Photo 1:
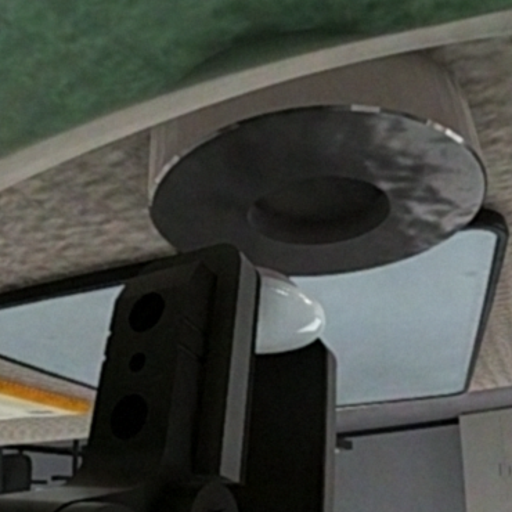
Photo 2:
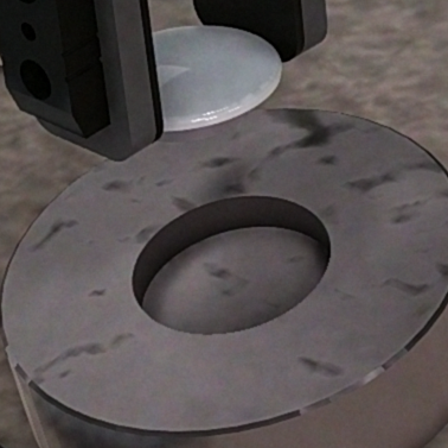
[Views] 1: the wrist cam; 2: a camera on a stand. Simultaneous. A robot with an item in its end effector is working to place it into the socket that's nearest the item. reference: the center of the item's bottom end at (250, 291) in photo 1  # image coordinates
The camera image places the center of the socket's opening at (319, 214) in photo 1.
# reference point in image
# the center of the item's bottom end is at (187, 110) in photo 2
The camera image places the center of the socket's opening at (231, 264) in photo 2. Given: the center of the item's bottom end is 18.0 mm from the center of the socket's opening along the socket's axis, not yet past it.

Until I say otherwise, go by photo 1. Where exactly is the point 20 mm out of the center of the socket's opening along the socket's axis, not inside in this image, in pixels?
(328, 302)
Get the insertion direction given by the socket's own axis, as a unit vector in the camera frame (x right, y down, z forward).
[-0.04, -0.97, 0.26]
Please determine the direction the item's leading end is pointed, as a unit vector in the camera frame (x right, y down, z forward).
[0.12, -0.91, 0.39]
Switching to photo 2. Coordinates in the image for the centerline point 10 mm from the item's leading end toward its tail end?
(178, 51)
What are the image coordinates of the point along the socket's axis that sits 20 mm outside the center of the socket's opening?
(202, 163)
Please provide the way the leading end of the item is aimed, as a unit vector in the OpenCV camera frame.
[0.12, 0.86, 0.49]
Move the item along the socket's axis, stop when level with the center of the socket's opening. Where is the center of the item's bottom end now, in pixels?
(213, 200)
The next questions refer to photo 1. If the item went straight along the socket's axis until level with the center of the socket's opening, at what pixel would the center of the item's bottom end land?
(247, 210)
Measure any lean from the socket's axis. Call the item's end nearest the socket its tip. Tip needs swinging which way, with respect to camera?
Toward the camera.
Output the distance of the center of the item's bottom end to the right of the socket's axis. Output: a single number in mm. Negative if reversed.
-15.0
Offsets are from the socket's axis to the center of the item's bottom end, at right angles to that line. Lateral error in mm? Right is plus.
-15.0 mm
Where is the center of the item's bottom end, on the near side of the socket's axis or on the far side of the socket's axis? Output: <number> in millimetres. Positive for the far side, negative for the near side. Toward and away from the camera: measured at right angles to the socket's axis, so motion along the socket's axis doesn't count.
-3.6
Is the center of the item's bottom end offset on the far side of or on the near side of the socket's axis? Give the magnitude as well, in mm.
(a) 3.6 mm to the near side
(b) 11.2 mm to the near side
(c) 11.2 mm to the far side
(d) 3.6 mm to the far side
a
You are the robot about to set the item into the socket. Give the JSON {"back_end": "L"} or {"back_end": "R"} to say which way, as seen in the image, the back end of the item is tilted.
{"back_end": "L"}
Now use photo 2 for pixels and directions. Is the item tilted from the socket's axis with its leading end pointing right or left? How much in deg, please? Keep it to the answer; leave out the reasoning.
7 degrees left
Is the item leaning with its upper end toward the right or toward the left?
Its upper end is leaning toward the right.
